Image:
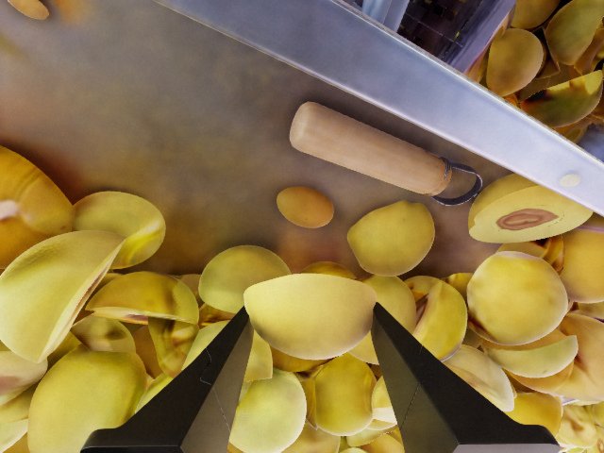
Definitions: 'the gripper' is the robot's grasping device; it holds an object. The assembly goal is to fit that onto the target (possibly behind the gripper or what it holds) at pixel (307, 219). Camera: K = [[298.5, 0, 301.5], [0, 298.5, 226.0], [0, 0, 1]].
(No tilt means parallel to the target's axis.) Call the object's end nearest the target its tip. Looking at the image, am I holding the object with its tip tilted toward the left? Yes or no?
No
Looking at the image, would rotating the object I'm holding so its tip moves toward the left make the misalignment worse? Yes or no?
No
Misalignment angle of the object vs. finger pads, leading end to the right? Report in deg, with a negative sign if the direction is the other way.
-2
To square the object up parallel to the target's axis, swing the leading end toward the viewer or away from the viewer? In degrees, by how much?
12° away
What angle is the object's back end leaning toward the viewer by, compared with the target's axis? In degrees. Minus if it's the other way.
-12
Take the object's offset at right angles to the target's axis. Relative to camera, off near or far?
Far
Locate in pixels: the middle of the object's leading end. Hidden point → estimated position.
[311, 297]
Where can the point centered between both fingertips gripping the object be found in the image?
[312, 306]
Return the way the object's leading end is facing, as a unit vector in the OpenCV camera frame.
[-0.04, -0.85, 0.53]
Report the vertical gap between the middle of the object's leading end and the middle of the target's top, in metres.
0.053
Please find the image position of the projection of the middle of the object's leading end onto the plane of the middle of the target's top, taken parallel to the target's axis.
[300, 225]
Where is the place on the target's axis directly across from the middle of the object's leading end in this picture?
[320, 292]
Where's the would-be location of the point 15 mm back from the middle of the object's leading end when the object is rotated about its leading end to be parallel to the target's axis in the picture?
[315, 324]
